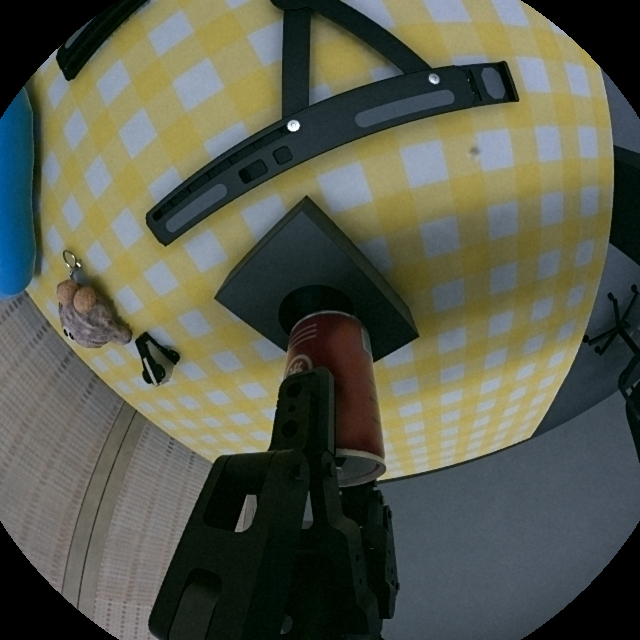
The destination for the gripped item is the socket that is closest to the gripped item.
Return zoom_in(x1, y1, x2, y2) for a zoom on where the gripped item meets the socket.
zoom_in(230, 210, 420, 400)
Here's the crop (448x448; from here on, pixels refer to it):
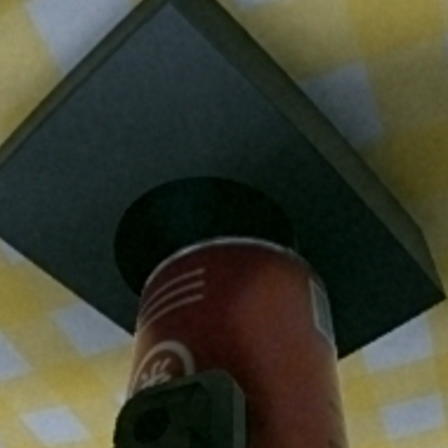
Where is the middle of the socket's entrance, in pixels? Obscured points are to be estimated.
[205, 255]
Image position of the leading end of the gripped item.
[234, 307]
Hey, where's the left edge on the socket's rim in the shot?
[114, 252]
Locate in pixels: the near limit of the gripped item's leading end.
[238, 233]
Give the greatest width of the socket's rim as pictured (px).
184 px
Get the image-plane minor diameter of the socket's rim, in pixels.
144 px
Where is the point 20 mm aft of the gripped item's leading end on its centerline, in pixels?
[234, 363]
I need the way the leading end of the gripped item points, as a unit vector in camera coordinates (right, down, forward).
[0.03, -0.64, 0.77]
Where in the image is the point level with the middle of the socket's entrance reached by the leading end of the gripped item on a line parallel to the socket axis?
[234, 277]
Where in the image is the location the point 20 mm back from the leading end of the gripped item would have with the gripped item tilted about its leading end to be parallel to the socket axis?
[233, 363]
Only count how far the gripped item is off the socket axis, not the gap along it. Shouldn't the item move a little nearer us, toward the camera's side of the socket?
Yes
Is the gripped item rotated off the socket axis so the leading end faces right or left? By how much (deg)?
0°
